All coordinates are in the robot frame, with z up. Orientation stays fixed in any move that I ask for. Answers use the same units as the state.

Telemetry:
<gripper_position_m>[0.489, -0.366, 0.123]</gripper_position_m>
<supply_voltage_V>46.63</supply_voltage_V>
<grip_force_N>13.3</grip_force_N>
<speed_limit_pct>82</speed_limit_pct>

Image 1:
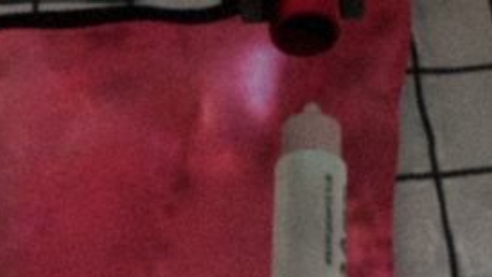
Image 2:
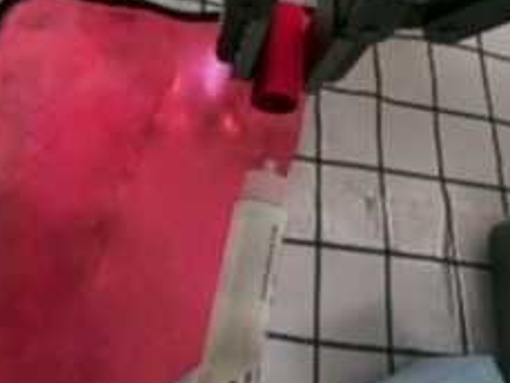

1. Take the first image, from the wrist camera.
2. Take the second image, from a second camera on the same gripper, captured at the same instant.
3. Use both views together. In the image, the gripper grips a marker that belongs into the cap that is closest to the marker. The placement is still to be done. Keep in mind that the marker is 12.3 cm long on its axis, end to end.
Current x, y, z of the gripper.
[0.489, -0.366, 0.123]
